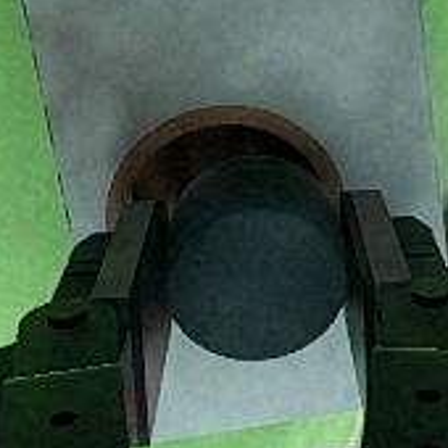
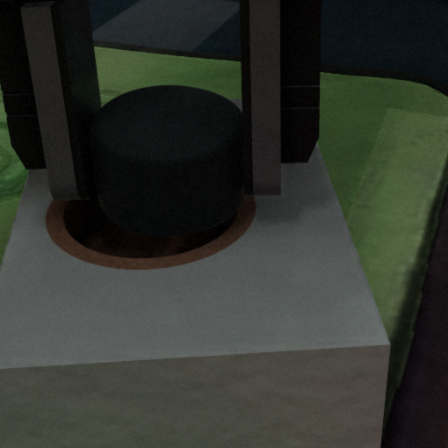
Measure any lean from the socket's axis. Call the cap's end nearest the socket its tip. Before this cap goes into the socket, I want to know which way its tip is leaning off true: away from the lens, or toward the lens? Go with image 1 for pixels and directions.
Toward the lens

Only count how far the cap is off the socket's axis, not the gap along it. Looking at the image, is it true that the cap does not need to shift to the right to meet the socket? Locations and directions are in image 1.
Yes
